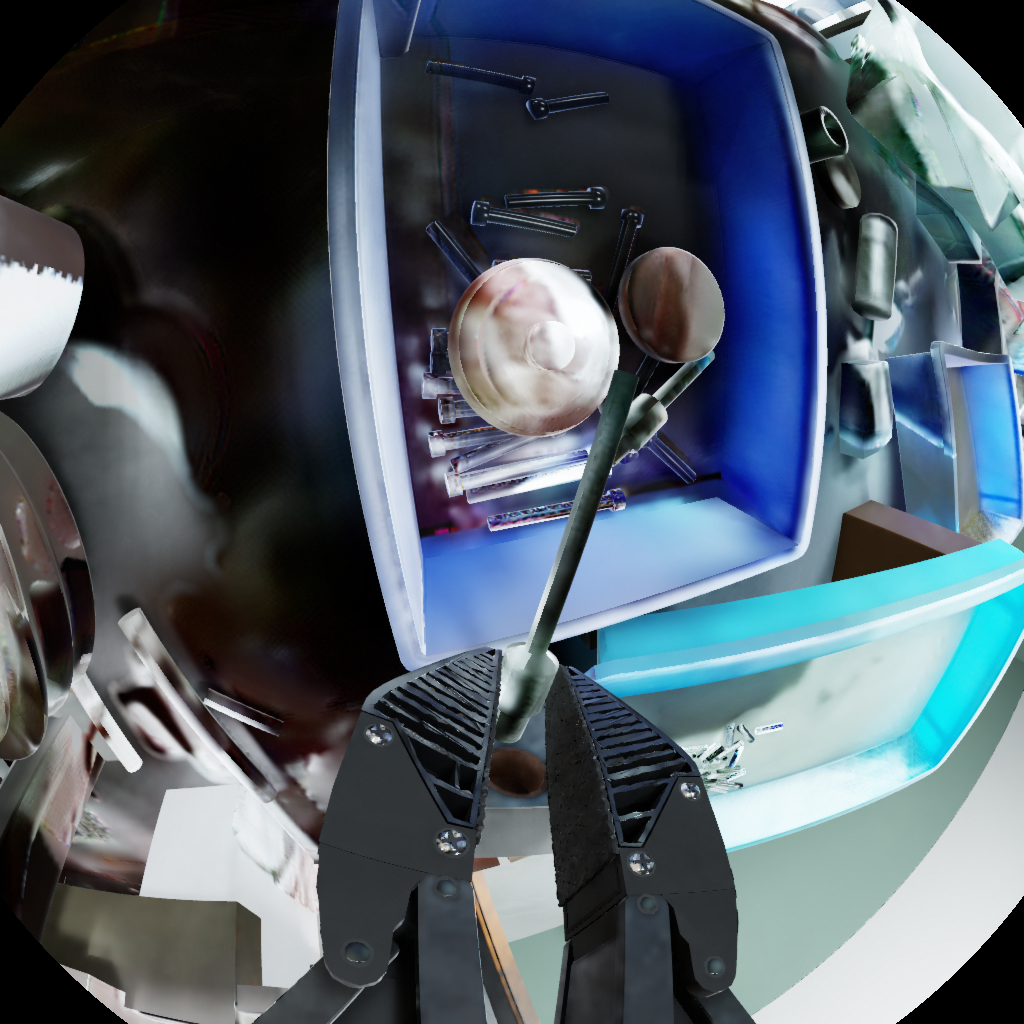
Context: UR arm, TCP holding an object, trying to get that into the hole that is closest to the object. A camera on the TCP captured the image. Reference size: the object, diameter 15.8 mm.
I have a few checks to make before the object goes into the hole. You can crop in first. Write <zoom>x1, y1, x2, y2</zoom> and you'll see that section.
<zoom>380, 550, 660, 830</zoom>
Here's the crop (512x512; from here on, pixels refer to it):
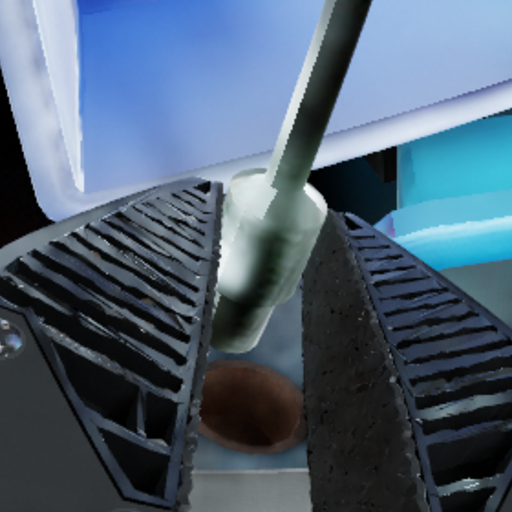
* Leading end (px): [227, 331]
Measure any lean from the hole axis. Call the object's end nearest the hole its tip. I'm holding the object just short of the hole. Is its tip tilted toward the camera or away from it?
Away from the camera.
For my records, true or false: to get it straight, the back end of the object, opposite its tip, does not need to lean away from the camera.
False
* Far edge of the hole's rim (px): [258, 370]
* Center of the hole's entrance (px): [246, 404]
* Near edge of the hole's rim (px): [232, 442]
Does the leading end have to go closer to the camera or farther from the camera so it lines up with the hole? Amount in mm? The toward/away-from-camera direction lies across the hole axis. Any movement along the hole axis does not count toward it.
7.9 mm closer
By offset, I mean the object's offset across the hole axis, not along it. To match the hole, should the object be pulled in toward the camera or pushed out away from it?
Pulled in
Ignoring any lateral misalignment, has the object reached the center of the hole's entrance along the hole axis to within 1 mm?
No
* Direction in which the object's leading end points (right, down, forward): [-0.27, 0.93, 0.25]
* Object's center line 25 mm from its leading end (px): [269, 222]
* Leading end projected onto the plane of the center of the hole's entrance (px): [216, 362]
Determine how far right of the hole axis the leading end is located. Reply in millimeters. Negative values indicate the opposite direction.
-7.7
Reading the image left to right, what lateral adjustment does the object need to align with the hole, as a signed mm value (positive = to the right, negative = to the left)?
+7.7 mm
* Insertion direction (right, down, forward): [-0.26, 0.94, 0.22]
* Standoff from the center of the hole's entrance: 8.0 mm
